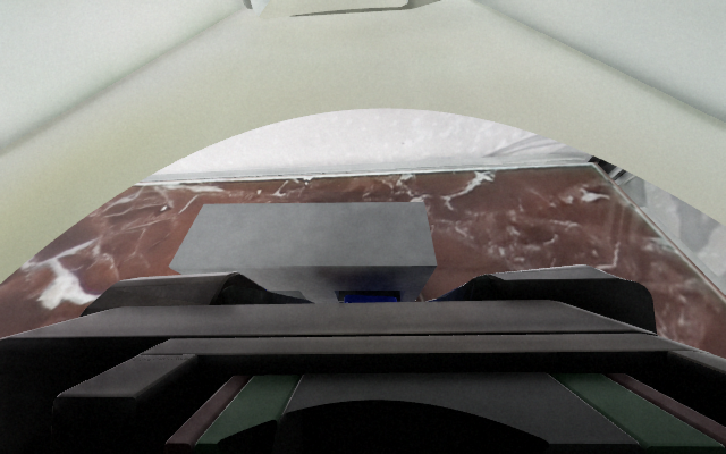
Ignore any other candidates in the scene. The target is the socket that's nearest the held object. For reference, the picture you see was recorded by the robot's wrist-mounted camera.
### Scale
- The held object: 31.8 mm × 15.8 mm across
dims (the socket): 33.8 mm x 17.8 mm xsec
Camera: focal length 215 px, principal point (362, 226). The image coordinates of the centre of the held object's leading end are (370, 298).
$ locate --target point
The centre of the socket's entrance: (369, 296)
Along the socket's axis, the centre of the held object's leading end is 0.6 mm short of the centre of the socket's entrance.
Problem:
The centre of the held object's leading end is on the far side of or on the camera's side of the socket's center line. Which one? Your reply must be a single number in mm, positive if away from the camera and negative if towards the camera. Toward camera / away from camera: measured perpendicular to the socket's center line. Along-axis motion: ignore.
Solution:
1.6
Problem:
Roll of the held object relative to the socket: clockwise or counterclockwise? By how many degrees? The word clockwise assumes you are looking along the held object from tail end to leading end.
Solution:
clockwise, 9 deg
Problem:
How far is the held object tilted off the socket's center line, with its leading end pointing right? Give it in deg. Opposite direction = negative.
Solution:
0
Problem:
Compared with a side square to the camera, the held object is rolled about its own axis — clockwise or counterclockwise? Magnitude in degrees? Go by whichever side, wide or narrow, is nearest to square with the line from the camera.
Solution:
clockwise, 10 deg
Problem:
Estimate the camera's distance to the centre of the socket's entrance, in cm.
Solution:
11.4 cm
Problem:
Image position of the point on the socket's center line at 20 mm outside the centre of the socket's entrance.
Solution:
(369, 340)
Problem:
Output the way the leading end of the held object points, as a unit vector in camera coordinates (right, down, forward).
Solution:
[0.00, -0.82, 0.57]
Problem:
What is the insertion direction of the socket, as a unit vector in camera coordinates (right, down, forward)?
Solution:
[0.01, -0.82, 0.57]
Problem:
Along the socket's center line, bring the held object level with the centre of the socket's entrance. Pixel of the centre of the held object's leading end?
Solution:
(370, 297)
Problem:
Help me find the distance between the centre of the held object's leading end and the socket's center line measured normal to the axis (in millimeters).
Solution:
1.6 mm
